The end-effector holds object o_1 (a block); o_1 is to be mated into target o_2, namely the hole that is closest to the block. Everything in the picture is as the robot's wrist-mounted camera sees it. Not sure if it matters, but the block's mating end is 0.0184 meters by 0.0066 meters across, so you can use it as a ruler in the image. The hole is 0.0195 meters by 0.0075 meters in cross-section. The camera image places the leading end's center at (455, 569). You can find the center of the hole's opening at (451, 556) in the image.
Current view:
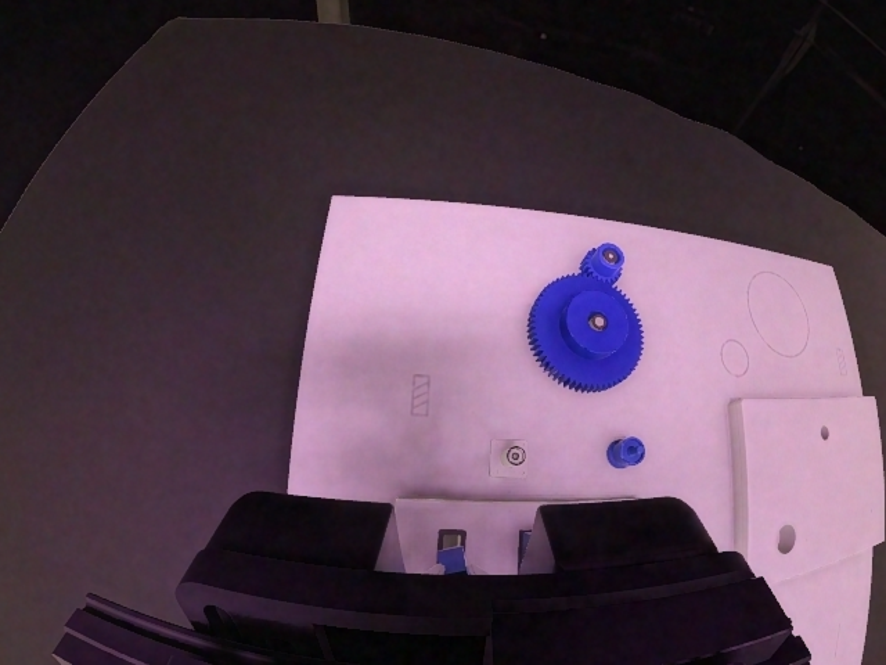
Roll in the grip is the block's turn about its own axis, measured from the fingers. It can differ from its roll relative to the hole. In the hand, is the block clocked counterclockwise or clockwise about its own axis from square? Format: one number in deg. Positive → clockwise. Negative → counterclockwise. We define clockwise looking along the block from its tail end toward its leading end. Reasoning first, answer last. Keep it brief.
Across its leading end, its midline runs from (447, 570) to (463, 567)
Square in the fingers, that would run from (447, 569) to (464, 569)
So it's rolled about 13° counterclockwise
So: -13
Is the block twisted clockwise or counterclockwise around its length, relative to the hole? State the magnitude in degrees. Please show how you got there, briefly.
Across its leading end, its midline runs from (447, 570) to (463, 567)
Matched to the hole, that would run from (447, 568) to (464, 569)
So it's rolled about 14° counterclockwise
So: 14° counterclockwise
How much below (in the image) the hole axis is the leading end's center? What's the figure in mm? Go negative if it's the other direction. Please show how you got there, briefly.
Leading end at (455, 569), hole at (451, 556)
Gap along the axis ≈ 17.9 mm
Pushed straight in, it lands at (451, 562)
Its miss has a component of 5.7 px toward the bottom of the picture
Scale that way ≈ 2.21 px/mm
Offset = 5.7 / 2.21 = 2.6 mm
So: 2.6
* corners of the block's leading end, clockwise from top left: (442, 549), (459, 545), (468, 588), (452, 592)
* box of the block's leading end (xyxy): [442, 545, 468, 592]
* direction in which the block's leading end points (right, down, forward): [0.02, 0.30, 0.95]
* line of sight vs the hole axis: 10°
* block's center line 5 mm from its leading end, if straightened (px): (456, 571)
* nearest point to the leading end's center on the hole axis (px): (455, 563)
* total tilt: 6°
